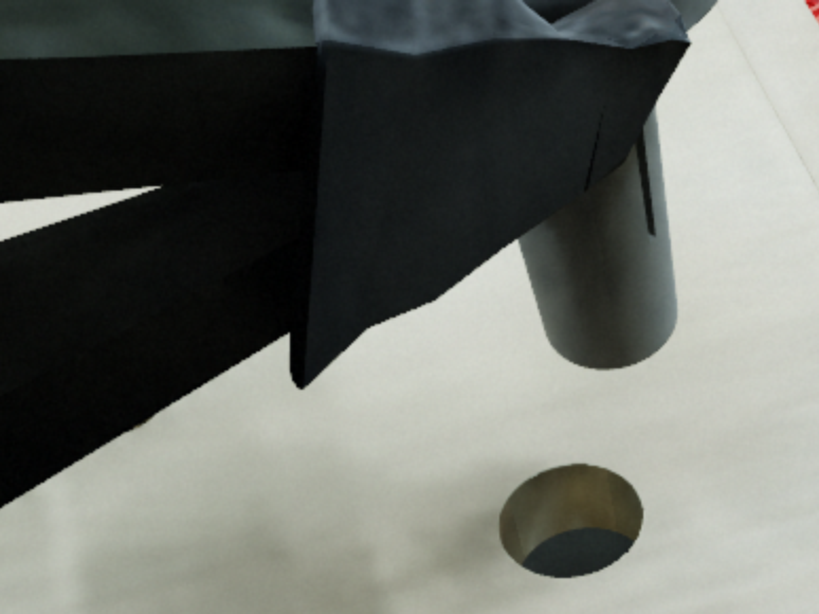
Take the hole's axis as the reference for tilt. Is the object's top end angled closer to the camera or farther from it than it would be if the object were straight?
It's angled closer to the camera.
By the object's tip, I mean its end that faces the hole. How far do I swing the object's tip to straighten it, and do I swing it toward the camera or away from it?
5°, toward the camera
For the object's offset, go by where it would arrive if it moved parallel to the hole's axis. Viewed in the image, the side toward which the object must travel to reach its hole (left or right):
Left
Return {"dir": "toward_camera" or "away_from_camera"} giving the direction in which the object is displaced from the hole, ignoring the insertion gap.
{"dir": "away_from_camera"}
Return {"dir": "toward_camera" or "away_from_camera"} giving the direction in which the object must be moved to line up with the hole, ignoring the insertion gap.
{"dir": "toward_camera"}
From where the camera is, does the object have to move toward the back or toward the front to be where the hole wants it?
front
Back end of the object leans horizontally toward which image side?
Left
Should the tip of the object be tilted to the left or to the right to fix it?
The tip should be tilted to the left.
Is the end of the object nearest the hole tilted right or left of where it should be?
right
